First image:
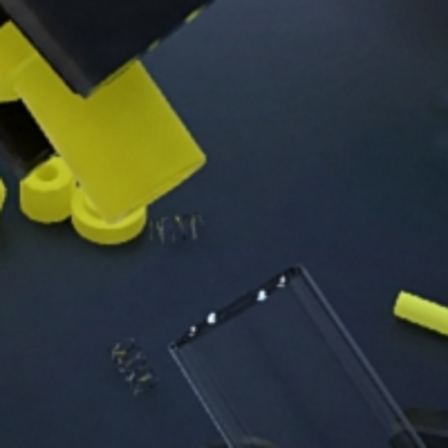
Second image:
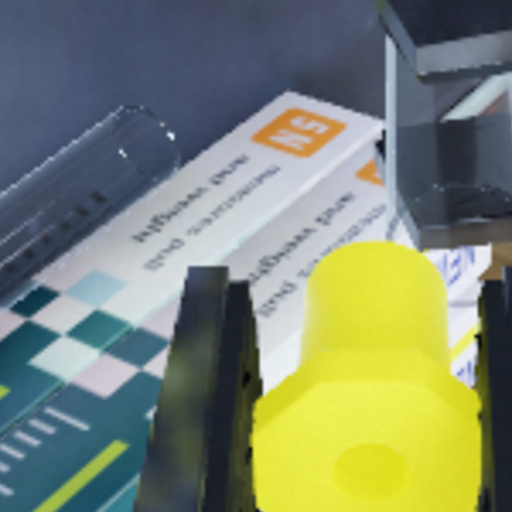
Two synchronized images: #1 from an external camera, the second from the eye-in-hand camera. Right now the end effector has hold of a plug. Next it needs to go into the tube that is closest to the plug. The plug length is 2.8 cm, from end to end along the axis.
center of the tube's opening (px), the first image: [234, 304]
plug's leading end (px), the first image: [157, 193]
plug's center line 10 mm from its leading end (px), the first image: [115, 132]
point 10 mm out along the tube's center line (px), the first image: [187, 232]
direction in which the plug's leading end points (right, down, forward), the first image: [0.54, 0.80, -0.26]
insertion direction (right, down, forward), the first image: [0.51, 0.82, -0.26]
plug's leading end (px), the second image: [376, 295]
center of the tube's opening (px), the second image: [462, 247]
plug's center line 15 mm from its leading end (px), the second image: [373, 383]
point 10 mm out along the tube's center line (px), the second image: [465, 295]
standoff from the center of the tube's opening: 17 mm
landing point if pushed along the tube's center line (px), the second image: [377, 214]
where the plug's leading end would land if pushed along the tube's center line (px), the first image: [228, 303]

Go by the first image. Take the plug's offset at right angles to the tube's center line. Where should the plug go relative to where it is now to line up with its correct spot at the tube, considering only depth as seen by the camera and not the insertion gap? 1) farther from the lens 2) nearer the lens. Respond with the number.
2

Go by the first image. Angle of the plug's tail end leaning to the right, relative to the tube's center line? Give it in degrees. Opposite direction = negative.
-1
